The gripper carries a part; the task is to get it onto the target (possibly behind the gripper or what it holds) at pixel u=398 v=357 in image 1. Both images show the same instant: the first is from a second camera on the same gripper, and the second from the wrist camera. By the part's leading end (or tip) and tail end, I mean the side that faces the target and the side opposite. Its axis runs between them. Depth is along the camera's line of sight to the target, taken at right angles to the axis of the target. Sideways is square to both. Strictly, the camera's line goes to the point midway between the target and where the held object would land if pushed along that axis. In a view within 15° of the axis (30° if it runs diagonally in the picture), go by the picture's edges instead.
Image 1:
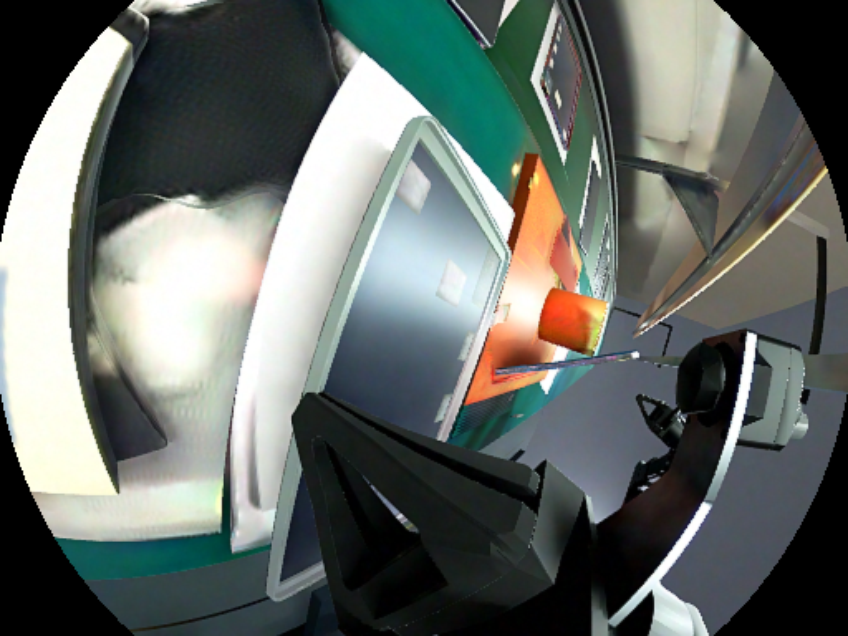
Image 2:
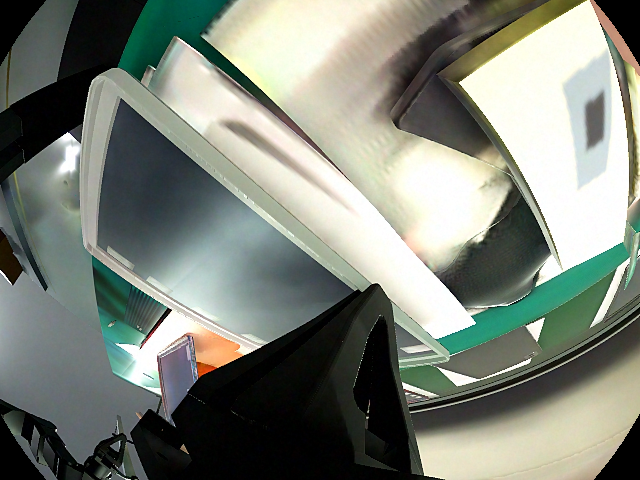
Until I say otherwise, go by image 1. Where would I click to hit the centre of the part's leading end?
(405,401)
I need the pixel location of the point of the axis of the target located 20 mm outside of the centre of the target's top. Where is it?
(422,370)
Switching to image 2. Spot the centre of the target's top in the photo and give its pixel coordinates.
(280,299)
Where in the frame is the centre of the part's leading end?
(259,309)
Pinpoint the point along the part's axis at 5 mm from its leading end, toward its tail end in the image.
(257,316)
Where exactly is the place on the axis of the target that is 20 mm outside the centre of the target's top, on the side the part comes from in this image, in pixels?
(275,322)
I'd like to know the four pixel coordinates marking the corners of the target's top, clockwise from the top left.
(169,32), (478,322), (321,370), (104,253)
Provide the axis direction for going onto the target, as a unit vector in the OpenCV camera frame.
[0.09, -0.69, 0.72]
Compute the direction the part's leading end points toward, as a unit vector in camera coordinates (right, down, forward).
[0.17, -0.75, 0.63]
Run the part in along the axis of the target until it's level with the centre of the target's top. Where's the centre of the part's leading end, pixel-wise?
(267,282)
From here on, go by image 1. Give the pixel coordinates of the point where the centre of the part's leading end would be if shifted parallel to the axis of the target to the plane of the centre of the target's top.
(380,385)
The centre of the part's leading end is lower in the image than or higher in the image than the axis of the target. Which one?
Lower
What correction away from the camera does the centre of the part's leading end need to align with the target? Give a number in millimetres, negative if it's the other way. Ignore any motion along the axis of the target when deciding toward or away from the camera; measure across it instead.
2.2
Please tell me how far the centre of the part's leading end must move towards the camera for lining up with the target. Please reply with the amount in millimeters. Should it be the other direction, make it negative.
-2.2
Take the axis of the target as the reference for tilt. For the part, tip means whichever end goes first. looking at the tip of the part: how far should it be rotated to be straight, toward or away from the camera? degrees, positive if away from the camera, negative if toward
+7°
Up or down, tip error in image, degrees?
Down 4°
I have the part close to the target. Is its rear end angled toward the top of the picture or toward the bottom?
Top
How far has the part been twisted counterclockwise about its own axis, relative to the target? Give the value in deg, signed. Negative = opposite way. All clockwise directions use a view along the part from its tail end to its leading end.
-5
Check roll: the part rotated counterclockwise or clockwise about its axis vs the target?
Clockwise
